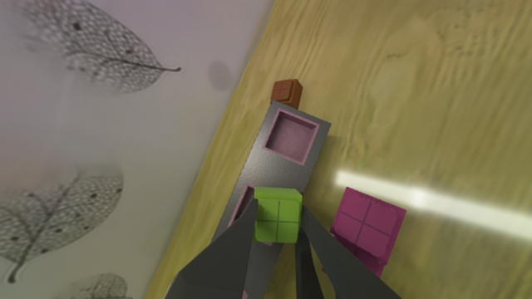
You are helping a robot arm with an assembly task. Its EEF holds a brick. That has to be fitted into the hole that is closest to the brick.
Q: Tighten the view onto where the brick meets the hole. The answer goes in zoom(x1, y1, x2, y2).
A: zoom(210, 140, 340, 270)
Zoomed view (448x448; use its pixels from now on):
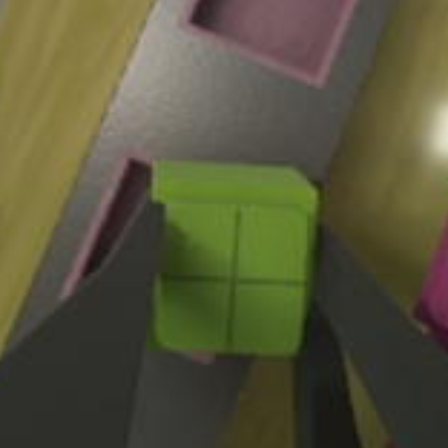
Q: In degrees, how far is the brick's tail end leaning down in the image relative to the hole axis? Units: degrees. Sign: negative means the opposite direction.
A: +6
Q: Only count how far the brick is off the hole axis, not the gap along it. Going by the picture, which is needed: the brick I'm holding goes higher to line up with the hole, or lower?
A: lower
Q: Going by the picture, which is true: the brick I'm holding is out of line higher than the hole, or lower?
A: higher
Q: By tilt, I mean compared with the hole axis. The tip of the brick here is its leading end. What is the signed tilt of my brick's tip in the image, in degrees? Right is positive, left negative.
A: -3°
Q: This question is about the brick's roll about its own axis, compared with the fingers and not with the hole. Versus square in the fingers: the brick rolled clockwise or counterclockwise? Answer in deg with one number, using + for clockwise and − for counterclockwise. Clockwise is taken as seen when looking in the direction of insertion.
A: -9
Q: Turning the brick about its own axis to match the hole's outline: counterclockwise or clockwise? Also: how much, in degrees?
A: Clockwise, 19 degrees
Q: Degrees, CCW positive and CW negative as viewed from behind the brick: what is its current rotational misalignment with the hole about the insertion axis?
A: 19°
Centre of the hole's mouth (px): (166, 253)
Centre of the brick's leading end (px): (220, 235)
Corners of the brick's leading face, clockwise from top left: (153, 159), (295, 168), (286, 310), (143, 303)
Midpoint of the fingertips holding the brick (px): (231, 228)
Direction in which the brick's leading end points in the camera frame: [-0.05, 0.01, 1.00]
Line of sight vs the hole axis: 15 degrees
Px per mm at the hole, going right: 4.1
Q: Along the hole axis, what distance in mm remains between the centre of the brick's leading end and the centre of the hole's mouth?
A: Unclear when looking along the axis: probably 6 to 22 mm. A side view would help.
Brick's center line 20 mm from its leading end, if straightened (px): (224, 260)
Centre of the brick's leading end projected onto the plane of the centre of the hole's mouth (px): (218, 223)
